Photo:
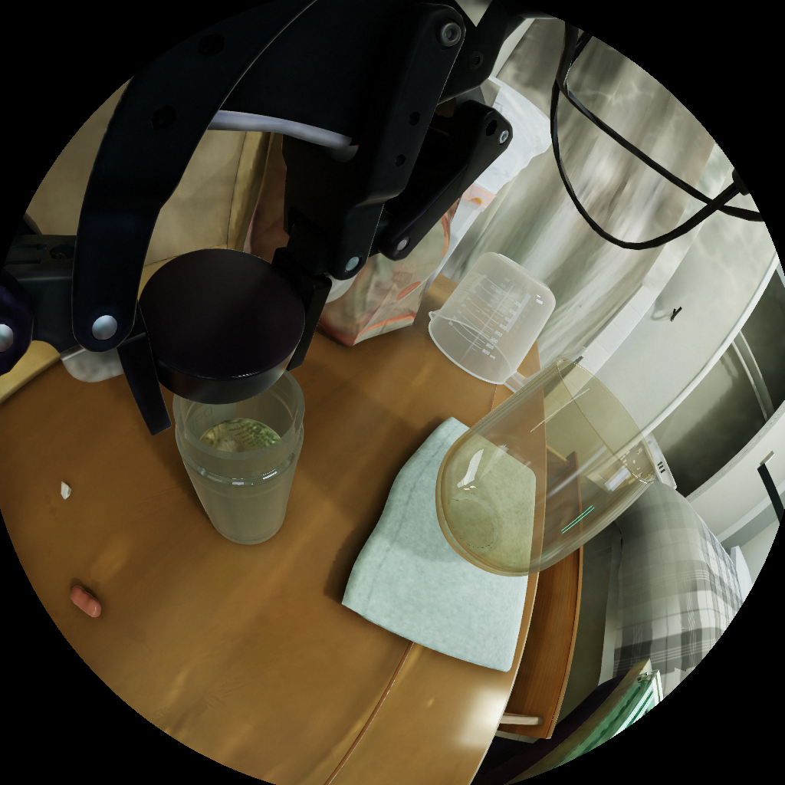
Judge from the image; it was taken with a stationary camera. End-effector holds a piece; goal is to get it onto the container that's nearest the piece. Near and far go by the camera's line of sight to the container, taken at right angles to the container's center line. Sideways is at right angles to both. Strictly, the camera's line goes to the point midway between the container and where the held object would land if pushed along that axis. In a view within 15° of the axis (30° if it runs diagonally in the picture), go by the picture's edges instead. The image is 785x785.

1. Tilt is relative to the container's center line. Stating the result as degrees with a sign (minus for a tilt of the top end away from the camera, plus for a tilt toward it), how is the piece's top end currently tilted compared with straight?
+15°
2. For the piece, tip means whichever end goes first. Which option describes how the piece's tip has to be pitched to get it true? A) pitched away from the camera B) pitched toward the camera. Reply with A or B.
B
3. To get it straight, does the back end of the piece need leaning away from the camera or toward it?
Away from the camera
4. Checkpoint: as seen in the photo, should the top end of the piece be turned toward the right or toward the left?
left
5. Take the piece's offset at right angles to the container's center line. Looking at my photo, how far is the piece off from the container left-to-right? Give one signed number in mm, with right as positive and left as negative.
-5.8 mm
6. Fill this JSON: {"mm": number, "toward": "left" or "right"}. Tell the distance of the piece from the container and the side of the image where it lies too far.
{"mm": 5.8, "toward": "left"}
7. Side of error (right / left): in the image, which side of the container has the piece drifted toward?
Left
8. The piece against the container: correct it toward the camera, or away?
toward the camera
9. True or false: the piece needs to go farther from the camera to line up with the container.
False
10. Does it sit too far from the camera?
Yes.
